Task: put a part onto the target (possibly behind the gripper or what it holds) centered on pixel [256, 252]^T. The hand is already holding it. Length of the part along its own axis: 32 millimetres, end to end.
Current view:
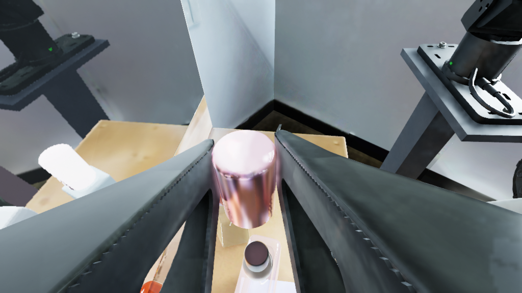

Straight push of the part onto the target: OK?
Not yet. Swing the part's rear end 3° towards the camera, pivoting on its lower end. Shift the part 7 mm towards the camera. Then slide it straight on.
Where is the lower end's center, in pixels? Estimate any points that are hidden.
(250,205)
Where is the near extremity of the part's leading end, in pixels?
(253,228)
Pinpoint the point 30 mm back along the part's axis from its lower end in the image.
(243,149)
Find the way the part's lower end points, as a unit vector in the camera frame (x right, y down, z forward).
[0.03, 0.71, 0.70]
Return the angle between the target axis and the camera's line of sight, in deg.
17°
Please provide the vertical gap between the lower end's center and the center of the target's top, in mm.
32 mm
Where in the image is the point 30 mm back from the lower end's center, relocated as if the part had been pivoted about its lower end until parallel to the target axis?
(243,154)
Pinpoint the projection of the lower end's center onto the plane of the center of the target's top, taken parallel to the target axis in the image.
(254,236)
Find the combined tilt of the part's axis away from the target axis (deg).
3°
